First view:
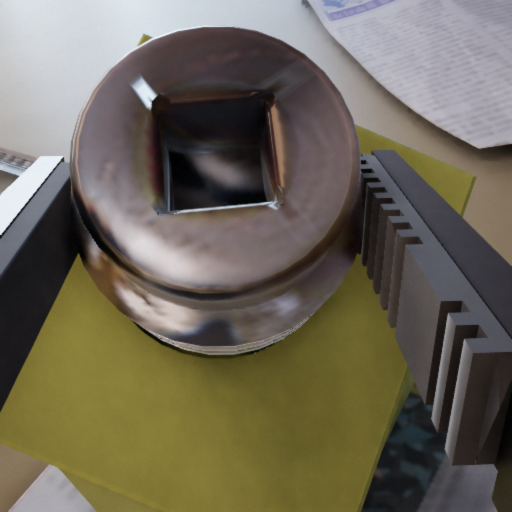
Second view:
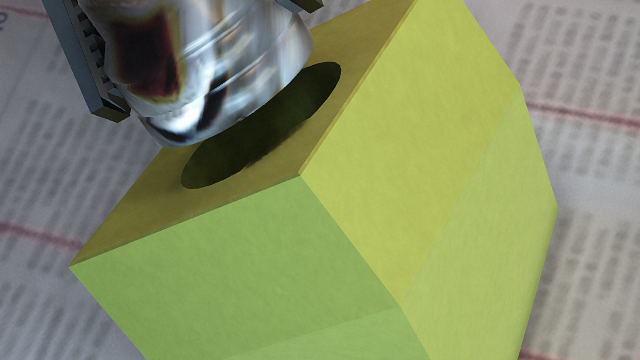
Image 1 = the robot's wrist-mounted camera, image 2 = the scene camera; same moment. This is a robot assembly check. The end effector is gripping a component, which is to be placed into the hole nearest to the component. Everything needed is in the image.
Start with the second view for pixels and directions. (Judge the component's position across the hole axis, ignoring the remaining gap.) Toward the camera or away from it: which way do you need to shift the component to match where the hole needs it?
Toward
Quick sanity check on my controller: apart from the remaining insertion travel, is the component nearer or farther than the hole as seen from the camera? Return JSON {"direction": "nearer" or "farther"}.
{"direction": "farther"}
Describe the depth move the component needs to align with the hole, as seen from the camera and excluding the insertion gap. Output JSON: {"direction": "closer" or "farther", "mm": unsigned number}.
{"direction": "closer", "mm": 1}
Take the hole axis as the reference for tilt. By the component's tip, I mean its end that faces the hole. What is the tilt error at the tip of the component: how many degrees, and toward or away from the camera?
3° away from the camera
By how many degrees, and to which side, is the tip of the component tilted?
3° to the left
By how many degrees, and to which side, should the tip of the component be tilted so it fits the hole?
3° to the right
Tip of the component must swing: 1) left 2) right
2
